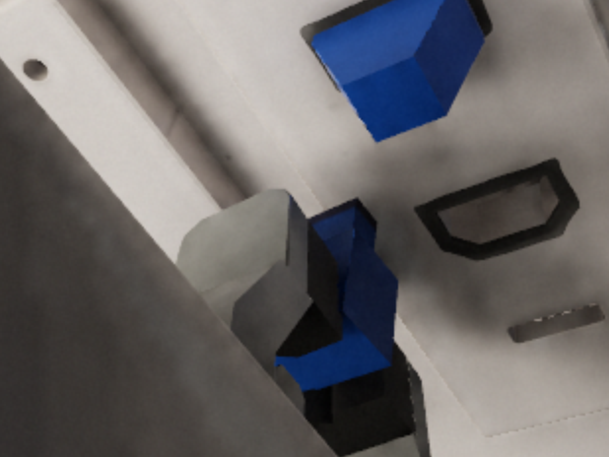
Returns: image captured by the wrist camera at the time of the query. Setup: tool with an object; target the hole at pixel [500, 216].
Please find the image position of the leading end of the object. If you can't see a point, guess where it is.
[328, 232]
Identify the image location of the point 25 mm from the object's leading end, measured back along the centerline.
[305, 354]
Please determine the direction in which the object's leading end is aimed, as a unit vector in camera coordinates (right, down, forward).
[0.12, -0.59, 0.80]
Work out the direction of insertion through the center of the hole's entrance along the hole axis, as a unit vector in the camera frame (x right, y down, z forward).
[0.08, -0.58, 0.81]
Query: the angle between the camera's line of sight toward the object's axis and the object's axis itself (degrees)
44°
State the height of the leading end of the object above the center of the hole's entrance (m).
0.0009 m
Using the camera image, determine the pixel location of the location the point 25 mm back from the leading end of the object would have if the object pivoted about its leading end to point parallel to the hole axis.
[312, 354]
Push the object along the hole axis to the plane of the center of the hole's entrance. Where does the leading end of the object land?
[329, 228]
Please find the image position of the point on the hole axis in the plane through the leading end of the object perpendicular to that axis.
[501, 220]
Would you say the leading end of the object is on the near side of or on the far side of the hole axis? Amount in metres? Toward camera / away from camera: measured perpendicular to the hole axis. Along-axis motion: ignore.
far side, 0.0034 m
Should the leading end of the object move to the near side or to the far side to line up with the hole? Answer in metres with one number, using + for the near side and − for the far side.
+0.0034
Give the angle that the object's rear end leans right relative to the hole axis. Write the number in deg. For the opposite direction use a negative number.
-2
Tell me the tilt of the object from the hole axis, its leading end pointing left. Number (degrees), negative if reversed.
-2
